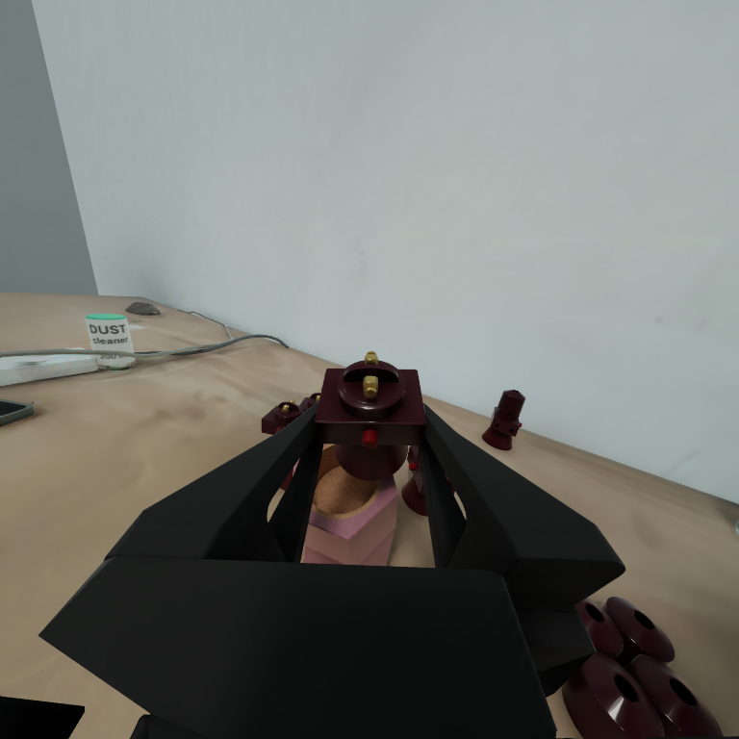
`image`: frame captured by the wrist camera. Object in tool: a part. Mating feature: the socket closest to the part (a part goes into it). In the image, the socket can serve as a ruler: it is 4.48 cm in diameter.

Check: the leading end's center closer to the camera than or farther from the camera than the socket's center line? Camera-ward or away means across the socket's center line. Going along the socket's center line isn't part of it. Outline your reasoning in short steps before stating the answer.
Leading end at (371, 443), socket at (342, 474)
Gap along the axis ≈ 15.7 mm
Pushed straight in, it lands at (372, 458)
Its miss has a component of 10.8 px farther from the camera
Scale that way ≈ 1.46 px/mm
Offset = 10.8 / 1.46 = 7.4 mm
Answer: farther
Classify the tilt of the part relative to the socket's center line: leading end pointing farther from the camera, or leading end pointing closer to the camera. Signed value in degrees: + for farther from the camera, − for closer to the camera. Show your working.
Leading end at (371, 443)
50 mm back along its center line: (371, 388)
If it were straight, that would be at (368, 378)
The difference has a component of 9.5 px closer to the camera
At about 1.38 px/mm, that's 9.5 / 1.38 = 6.9 mm
Its back end leans asin(6.9 / 50) = 8° that way, so its leading end points farther from the camera
Answer: 8
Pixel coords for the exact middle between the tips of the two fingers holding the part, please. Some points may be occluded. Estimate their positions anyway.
(371, 411)
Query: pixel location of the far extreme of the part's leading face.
(366, 413)
